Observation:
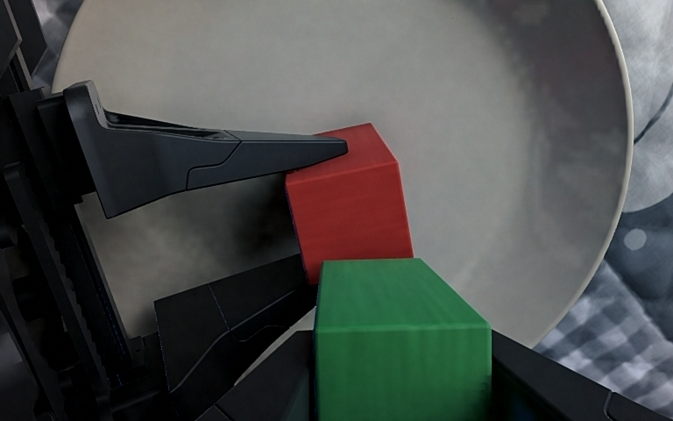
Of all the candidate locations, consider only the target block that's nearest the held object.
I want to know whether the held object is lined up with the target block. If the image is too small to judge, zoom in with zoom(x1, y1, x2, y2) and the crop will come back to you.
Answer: zoom(150, 21, 550, 421)
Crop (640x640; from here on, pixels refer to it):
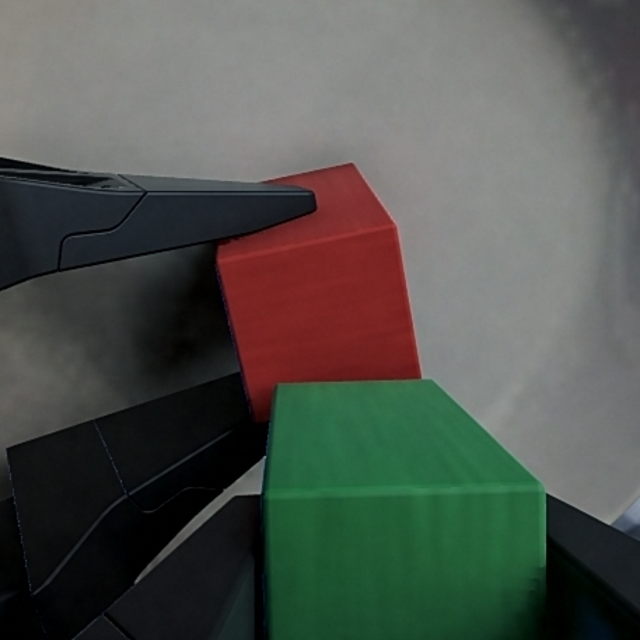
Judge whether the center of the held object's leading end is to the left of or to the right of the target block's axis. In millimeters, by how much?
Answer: 0.7 mm right
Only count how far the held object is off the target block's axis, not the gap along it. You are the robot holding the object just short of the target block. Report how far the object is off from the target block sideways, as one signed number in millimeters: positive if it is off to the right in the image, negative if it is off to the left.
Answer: +0.7 mm
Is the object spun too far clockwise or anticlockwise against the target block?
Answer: clockwise
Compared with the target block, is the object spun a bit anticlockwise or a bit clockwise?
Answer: clockwise
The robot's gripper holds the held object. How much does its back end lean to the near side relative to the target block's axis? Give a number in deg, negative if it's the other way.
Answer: 16
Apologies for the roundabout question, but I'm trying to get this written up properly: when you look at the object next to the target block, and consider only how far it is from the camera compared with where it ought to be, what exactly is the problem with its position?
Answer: It's too far from the camera
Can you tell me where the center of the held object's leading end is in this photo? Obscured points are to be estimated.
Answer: (356, 461)
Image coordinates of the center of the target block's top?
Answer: (322, 328)
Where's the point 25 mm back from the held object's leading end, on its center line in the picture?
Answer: (368, 503)
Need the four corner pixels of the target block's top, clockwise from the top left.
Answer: (212, 260), (397, 222), (425, 391), (252, 426)
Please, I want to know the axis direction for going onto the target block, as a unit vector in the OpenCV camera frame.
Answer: [-0.05, -0.33, 0.94]
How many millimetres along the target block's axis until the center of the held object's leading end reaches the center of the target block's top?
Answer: 10.7 mm
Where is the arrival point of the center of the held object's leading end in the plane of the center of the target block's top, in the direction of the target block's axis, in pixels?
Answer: (349, 432)
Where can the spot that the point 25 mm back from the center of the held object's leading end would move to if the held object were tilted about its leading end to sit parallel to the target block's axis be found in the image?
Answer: (375, 546)
